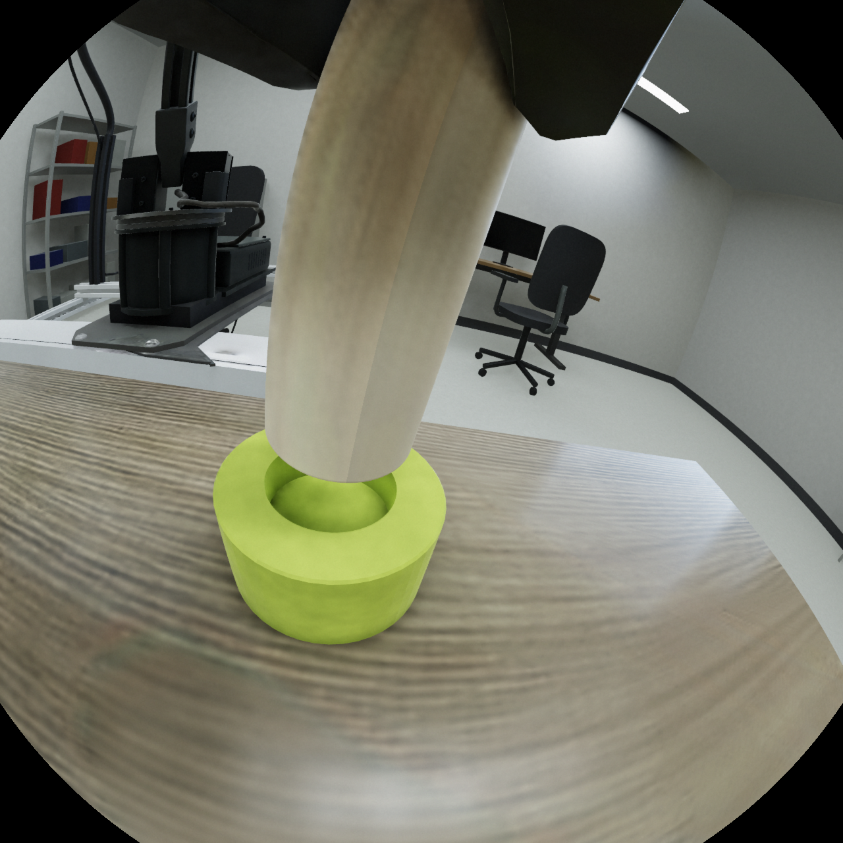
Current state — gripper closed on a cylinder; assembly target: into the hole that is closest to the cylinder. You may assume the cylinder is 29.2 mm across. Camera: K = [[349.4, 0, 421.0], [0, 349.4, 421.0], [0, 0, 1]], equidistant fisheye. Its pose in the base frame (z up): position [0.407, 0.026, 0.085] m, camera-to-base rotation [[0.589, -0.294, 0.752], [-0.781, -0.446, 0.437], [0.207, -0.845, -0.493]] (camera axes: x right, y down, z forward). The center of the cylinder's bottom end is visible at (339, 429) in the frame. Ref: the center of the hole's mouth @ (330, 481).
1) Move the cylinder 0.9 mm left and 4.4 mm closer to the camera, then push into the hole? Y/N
No. That move goes the wrong way. Swing the cylinder's top 3° left and 6° farther from the camera, pivoting on its bottom. Shift the cylinder 0.9 mm left and 4.4 mm farther from the camera. Then guide it straight in.
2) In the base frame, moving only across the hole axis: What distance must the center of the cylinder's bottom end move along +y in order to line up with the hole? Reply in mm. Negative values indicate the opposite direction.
+3.8
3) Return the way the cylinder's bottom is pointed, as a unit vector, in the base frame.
[0.03, 0.11, -0.99]
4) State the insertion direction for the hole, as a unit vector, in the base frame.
[0.00, 0.00, -1.00]
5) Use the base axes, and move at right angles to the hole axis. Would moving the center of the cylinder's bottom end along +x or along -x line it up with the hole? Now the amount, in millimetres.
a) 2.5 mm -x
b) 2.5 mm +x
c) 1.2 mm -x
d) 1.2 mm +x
b
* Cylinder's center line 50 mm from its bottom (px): (405, 154)
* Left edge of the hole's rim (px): (265, 474)
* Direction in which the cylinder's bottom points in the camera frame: [-0.28, 0.78, 0.56]
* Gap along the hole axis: 17.6 mm
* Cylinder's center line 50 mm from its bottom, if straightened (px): (383, 154)
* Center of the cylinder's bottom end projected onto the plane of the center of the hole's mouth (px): (333, 494)
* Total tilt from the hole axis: 7°
